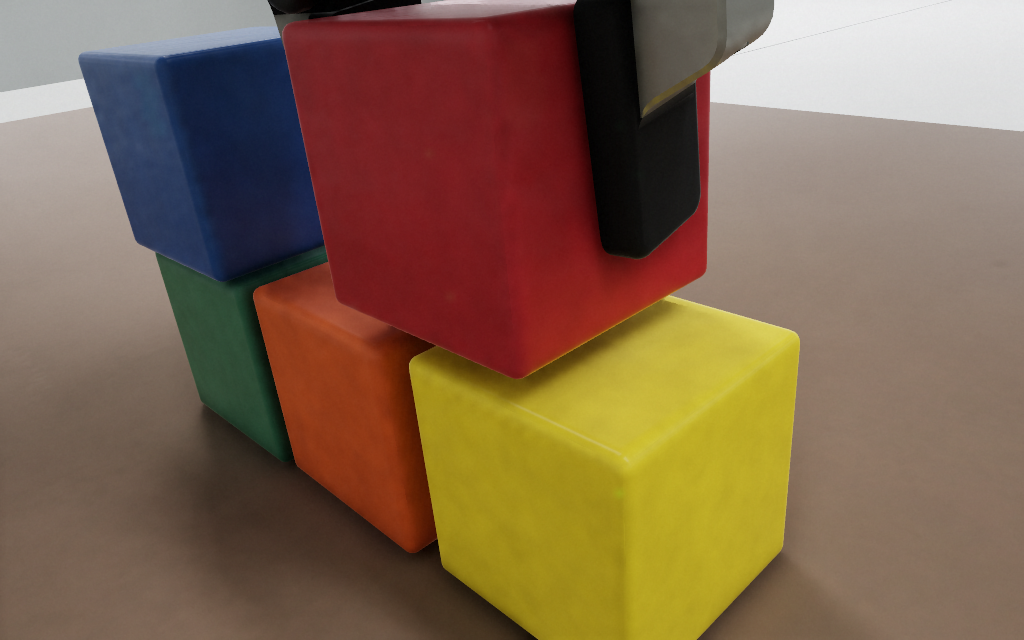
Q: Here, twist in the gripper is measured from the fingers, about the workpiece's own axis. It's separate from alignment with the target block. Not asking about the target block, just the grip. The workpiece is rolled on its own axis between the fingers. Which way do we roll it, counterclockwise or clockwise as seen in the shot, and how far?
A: Counterclockwise, 8°

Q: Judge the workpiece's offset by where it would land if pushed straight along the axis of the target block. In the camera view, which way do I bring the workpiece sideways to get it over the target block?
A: To the right

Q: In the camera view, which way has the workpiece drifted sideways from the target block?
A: To the left

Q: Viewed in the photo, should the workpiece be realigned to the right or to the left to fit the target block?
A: Right

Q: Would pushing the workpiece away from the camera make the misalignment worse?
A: Yes

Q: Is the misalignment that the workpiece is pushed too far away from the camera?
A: Yes

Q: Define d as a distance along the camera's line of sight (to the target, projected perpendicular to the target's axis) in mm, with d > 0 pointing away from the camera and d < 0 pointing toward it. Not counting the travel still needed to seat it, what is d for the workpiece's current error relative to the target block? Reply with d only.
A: 11.0
